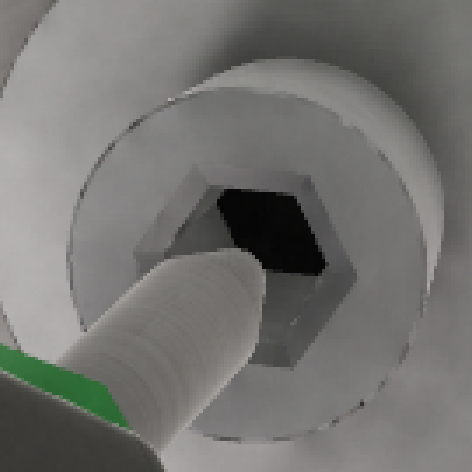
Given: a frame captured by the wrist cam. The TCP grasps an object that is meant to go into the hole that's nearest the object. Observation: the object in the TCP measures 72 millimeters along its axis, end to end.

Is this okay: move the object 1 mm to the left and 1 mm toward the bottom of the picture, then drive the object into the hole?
Not yet. Swing the object's back end 14° to the right and 13° toward the top of the picture, pivoting on its leading end. Then make that move, and guide it straight in.
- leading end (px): [240, 273]
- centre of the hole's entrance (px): [244, 265]
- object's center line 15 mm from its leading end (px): [143, 372]
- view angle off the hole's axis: 9°
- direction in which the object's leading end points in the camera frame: [0.49, -0.22, 0.84]
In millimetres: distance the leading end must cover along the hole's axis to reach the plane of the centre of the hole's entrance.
Hard to tell from nearly end-on: probably 0 to 19 mm. A side view would settle it.
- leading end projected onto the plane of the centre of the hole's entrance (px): [265, 242]
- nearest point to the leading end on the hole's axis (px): [217, 299]
